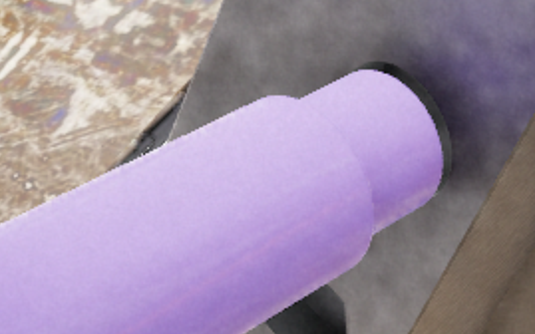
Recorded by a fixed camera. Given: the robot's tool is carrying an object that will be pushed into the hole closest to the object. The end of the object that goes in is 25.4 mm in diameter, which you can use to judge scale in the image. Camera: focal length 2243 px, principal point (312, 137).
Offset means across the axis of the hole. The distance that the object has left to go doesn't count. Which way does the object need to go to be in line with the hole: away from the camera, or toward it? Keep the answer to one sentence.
It needs to go away from the camera.
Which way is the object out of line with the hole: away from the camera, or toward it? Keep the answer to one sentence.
It is out of line toward the camera.
